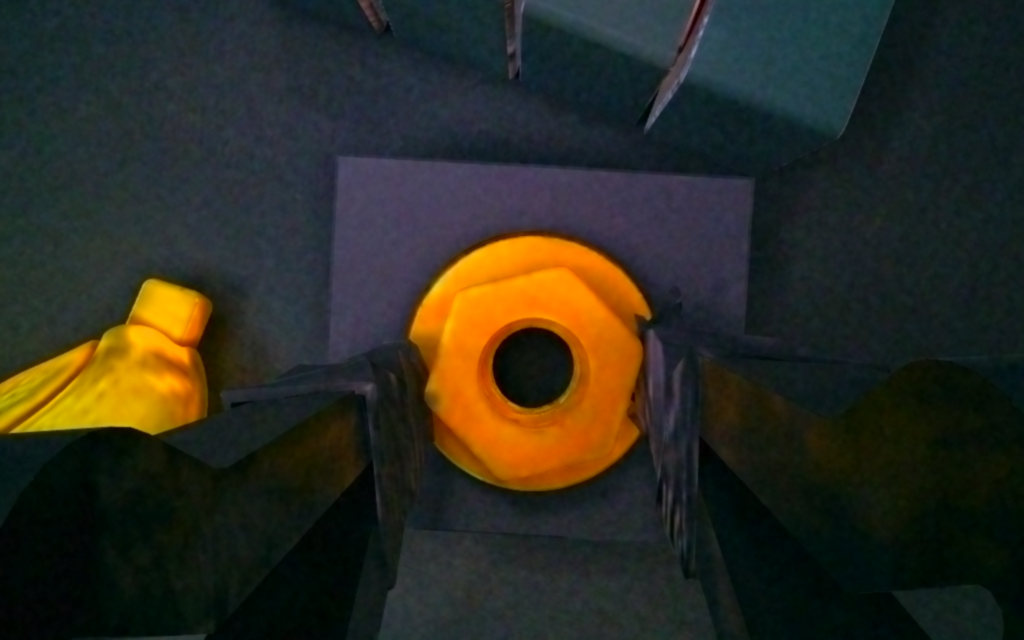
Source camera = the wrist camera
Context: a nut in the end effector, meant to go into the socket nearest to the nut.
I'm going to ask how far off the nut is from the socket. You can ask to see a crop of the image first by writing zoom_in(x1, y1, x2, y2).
zoom_in(320, 140, 730, 550)
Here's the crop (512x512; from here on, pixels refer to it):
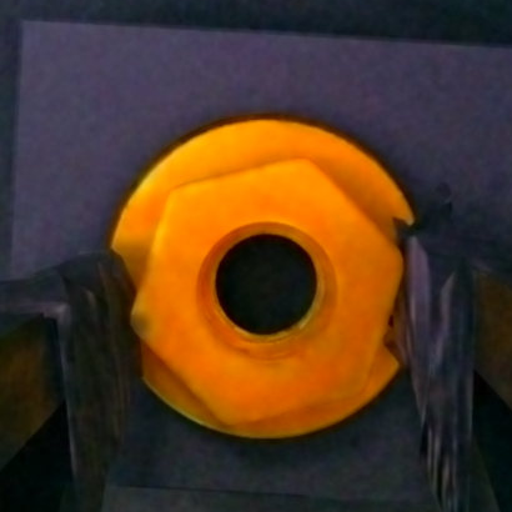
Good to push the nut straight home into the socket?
Yes. It's lined up and straight, so slide it straight in.
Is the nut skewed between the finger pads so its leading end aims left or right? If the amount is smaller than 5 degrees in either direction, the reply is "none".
none
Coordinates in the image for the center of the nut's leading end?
(266, 279)
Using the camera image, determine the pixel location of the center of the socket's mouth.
(264, 273)
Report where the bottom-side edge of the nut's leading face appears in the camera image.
(266, 435)
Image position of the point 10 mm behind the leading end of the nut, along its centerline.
(266, 289)
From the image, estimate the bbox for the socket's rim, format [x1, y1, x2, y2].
[105, 113, 423, 430]
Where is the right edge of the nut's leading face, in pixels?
(425, 279)
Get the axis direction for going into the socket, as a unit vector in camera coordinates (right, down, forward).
[0.01, -0.03, 1.00]
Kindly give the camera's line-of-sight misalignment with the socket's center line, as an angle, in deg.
5 degrees
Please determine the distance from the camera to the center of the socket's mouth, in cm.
11.7 cm
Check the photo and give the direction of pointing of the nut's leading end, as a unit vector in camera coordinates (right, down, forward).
[0.02, -0.05, 1.00]
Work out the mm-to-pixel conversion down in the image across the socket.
8.8
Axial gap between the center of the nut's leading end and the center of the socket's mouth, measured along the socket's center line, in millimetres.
Hard to tell when looking along the axis: roughly 0 to 9 mm. A side view would settle it.
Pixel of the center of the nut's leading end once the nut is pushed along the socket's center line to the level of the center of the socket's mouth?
(265, 275)
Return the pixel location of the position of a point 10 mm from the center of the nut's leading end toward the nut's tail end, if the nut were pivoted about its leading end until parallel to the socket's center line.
(268, 288)
